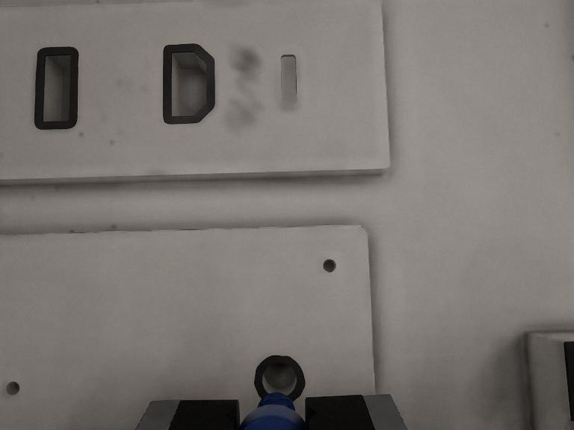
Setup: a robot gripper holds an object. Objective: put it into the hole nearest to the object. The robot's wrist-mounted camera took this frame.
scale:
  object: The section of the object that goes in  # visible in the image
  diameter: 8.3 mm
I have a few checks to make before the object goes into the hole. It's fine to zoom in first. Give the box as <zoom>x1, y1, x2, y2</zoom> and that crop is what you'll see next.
<zoom>220, 320, 330, 430</zoom>
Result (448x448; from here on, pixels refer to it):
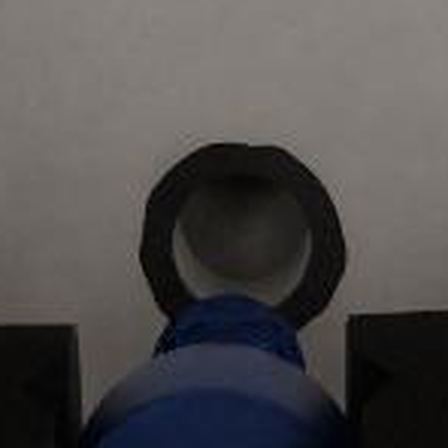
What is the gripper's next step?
Shift the object 2.2 mm up in the image. Then push it straight in.
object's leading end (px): (227, 372)
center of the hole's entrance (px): (241, 245)
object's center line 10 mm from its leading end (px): (223, 425)
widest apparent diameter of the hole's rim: 146 px
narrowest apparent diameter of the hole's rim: 139 px
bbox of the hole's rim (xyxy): [171, 172, 311, 318]
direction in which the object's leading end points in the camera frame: [0.00, 0.14, 0.99]
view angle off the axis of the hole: 12°
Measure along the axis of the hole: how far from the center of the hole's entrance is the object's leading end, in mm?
Unclear when looking along the axis: probably 10 to 25 mm. A side view would settle it.
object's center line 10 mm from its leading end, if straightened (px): (221, 430)
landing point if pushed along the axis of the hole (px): (237, 280)
